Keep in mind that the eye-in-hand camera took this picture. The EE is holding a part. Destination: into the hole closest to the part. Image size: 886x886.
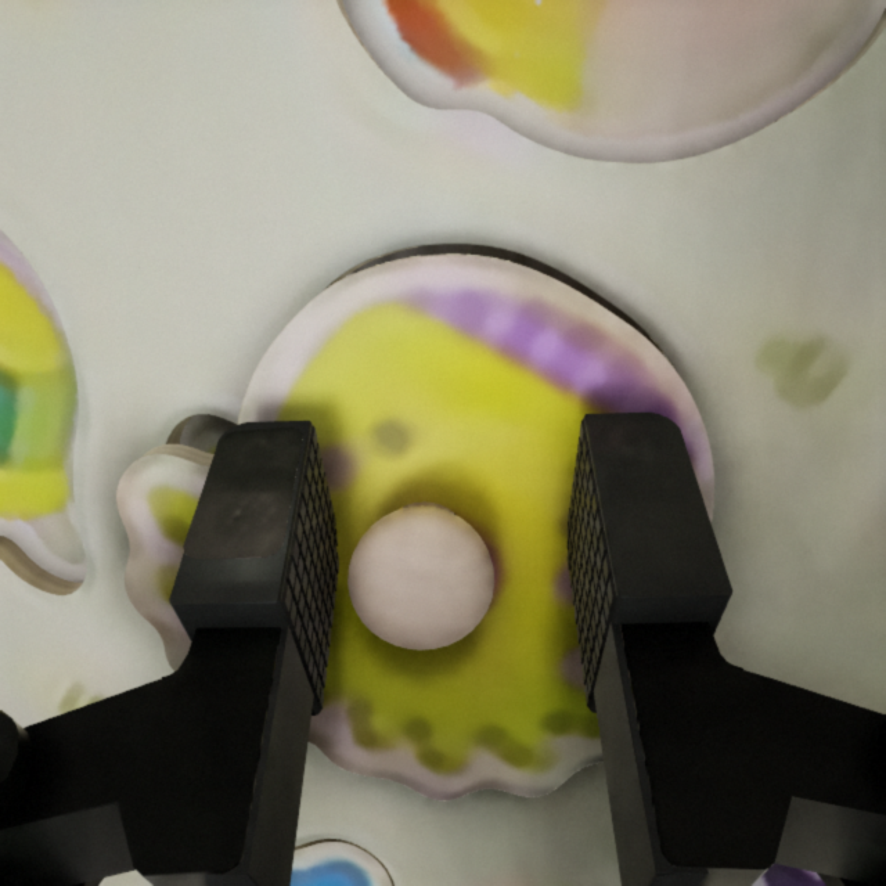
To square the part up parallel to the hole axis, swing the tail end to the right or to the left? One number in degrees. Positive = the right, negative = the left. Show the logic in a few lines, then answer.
Leading end at (424, 555)
10 mm back along its center line: (420, 601)
If it were straight, that would be at (407, 600)
The difference has a component of 13.1 px to the right
At about 10.99 px/mm, that's 13.1 / 10.99 = 1.2 mm
Its tail end leans asin(1.2 / 10) = 7° that way, so its leading end points to the left
Final answer: -7
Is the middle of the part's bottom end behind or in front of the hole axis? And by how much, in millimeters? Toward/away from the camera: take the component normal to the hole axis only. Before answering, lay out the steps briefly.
Leading end at (424, 555), hole at (431, 532)
Gap along the axis ≈ 5.2 mm
Pushed straight in, it lands at (432, 535)
Its miss has a component of 2.4 px away from the viewer
Scale that way ≈ 8.28 px/mm
Offset = 2.4 / 8.28 = 0.3 mm
Final answer: 0.3 mm behind
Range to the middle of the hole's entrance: 8.2 cm
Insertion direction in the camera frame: [0.14, -0.27, 0.95]
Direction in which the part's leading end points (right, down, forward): [0.01, -0.28, 0.96]
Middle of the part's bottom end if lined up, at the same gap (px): (423, 552)
